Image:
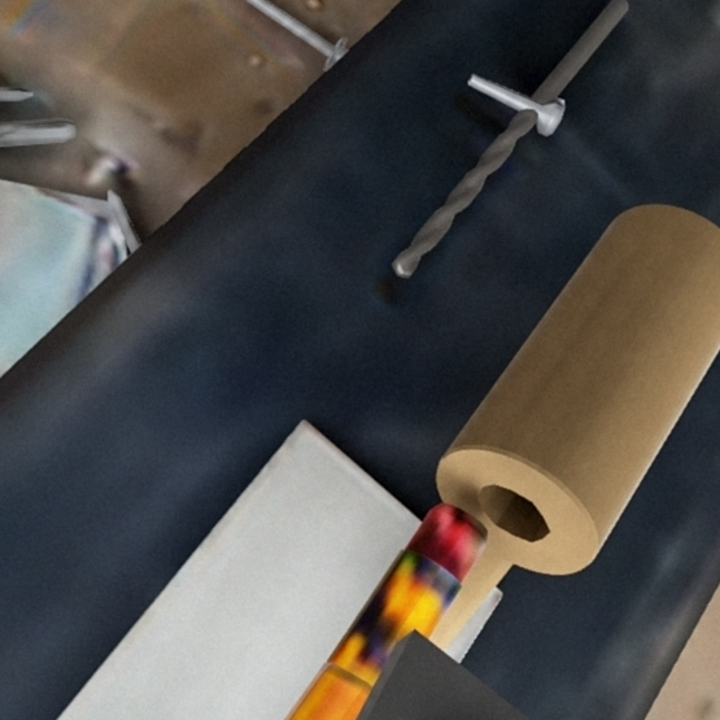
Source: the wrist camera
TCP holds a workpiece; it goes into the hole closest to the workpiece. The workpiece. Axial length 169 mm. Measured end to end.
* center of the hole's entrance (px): [513, 513]
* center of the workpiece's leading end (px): [465, 518]
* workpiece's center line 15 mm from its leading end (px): [393, 623]
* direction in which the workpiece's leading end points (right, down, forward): [0.57, -0.77, 0.30]
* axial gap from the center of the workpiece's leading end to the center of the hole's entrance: 3.1 mm
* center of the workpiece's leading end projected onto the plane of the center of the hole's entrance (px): [479, 498]
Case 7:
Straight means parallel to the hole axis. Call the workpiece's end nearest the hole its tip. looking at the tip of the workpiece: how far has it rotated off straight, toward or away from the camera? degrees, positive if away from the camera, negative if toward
-13°
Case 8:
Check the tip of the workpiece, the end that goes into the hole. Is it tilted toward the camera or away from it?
Toward the camera
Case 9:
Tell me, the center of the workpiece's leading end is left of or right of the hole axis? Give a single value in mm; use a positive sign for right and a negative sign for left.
-4.2
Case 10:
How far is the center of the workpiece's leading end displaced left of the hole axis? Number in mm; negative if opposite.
+4.2
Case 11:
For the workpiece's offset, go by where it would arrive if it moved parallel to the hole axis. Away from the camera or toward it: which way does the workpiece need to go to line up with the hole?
toward
